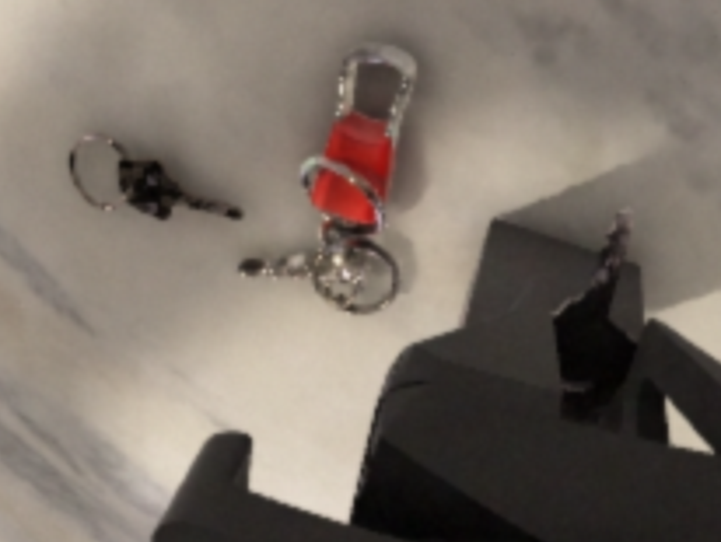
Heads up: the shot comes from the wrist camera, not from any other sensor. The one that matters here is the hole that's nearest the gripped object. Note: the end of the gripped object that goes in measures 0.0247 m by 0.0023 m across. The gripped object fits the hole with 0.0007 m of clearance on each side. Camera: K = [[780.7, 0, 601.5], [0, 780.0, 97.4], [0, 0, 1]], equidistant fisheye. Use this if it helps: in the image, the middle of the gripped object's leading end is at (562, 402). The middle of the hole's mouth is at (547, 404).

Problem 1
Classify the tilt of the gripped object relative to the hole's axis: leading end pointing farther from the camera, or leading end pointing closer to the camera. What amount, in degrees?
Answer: closer, 20 deg
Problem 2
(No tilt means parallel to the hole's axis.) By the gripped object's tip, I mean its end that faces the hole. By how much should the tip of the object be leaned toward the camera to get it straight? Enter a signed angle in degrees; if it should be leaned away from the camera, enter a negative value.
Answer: -20°
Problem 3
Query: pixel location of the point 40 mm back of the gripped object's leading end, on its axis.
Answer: (620, 235)
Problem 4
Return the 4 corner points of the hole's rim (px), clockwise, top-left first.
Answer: (492, 382), (602, 414), (602, 425), (490, 393)
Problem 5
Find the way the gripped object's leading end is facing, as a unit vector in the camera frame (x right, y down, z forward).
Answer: [-0.31, 0.95, -0.01]
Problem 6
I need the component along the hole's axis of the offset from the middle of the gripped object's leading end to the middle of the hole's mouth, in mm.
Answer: 2.4 mm
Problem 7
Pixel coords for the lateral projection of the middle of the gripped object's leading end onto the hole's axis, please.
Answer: (551, 397)
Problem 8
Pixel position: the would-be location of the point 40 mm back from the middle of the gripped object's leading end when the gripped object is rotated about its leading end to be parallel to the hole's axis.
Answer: (628, 264)
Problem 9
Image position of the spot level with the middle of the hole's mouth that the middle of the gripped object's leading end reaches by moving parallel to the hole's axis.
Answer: (559, 409)
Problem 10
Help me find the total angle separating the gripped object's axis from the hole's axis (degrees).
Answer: 21 deg
